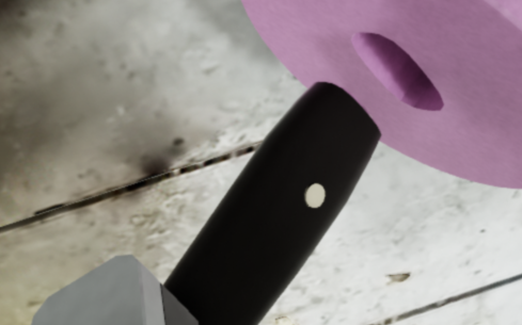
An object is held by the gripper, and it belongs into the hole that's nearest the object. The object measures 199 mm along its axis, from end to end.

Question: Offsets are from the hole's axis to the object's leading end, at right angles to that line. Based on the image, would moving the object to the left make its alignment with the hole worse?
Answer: Yes

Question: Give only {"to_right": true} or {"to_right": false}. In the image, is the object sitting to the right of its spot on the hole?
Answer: {"to_right": false}

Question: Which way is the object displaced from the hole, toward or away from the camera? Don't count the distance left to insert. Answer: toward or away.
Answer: away

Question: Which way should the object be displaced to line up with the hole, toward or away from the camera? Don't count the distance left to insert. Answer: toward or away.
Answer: toward

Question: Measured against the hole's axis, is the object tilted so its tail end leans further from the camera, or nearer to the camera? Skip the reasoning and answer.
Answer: nearer

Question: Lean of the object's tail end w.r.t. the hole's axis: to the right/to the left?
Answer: left

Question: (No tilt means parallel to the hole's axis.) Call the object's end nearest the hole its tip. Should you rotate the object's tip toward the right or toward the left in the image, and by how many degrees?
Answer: Toward the left, 2.7°

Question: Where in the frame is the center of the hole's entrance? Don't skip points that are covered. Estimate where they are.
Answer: (397, 72)

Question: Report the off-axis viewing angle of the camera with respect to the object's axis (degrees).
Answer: 64.1 deg

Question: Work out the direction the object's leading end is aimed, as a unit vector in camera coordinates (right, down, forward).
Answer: [0.58, -0.73, 0.36]

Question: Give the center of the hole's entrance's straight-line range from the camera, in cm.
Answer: 14.3 cm

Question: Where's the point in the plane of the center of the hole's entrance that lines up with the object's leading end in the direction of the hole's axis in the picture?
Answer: (381, 67)

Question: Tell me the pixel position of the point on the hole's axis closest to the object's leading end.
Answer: (371, 112)
